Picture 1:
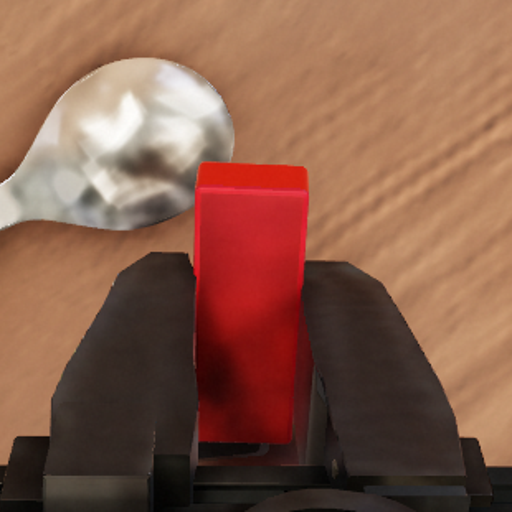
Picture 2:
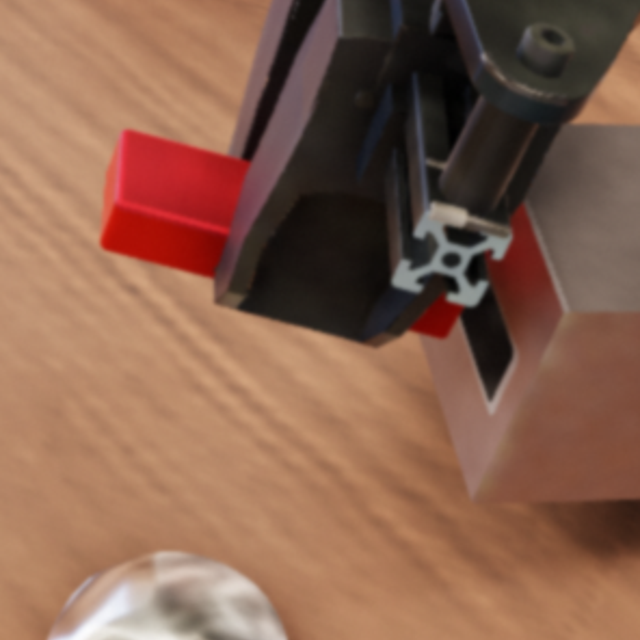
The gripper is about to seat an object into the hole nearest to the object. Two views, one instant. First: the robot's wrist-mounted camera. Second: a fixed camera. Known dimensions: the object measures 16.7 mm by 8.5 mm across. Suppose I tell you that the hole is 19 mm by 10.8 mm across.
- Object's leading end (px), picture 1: (242, 427)
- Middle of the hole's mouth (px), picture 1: (208, 438)
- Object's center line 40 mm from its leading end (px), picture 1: (251, 226)
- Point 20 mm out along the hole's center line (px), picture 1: (182, 339)
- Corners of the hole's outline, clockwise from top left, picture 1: (160, 425), (265, 413), (259, 452), (148, 464)
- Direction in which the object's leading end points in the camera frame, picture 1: [-0.07, 0.87, 0.49]
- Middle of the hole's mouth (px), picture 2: (483, 325)
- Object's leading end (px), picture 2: (456, 280)
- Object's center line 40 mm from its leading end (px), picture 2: (174, 204)
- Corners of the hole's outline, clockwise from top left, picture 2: (477, 245), (514, 353), (489, 405), (454, 299)
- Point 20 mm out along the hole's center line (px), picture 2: (343, 326)
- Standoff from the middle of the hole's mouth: 0.0026 m
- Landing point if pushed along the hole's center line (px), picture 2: (474, 280)
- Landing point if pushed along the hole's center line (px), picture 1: (245, 440)

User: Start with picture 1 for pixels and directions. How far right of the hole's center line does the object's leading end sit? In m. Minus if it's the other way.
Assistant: 0.0060

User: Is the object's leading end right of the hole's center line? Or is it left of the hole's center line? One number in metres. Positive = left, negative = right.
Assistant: -0.0060

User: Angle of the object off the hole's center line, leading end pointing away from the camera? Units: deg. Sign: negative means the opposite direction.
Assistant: 9.9

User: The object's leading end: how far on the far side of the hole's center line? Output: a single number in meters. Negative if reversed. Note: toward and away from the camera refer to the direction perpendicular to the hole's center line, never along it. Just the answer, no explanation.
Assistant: -0.0034

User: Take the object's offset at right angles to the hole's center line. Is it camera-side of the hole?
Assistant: Yes.

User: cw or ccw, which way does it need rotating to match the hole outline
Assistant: cw

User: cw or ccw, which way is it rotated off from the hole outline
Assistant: ccw

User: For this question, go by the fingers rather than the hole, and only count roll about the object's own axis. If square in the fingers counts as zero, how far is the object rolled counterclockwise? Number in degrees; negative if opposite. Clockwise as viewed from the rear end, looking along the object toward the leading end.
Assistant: -2.0

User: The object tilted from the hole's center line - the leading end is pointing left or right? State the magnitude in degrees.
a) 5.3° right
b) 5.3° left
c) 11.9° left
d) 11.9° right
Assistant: c

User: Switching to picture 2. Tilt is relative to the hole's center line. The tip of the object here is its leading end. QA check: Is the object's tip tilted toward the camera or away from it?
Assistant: The tip is tilted 5.1° toward the camera.
